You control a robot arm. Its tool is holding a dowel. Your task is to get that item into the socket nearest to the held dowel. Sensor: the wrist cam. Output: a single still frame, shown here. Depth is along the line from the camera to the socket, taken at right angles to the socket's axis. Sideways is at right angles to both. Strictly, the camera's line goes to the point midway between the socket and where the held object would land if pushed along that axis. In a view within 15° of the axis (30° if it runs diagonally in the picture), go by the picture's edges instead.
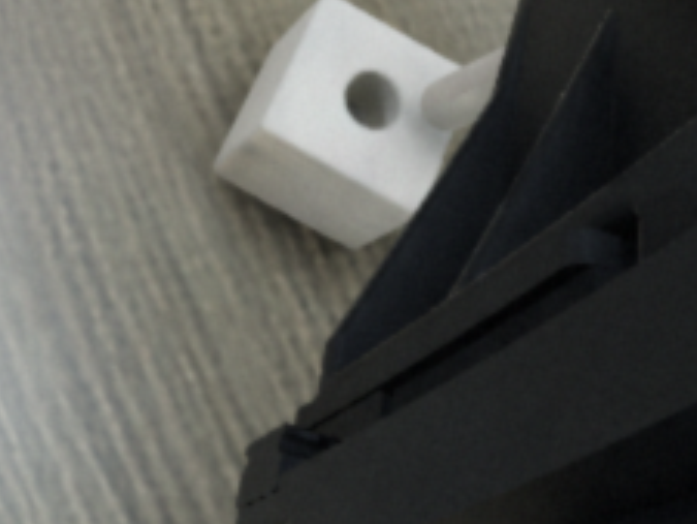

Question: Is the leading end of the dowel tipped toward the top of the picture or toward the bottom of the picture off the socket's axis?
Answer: up

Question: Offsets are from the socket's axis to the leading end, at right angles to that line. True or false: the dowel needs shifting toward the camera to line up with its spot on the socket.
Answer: True
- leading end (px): (443, 105)
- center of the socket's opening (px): (374, 99)
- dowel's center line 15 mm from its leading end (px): (487, 86)
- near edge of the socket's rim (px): (352, 115)
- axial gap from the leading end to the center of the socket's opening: 3 mm
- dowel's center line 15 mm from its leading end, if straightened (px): (486, 75)
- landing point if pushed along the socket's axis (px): (435, 111)
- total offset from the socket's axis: 11 mm
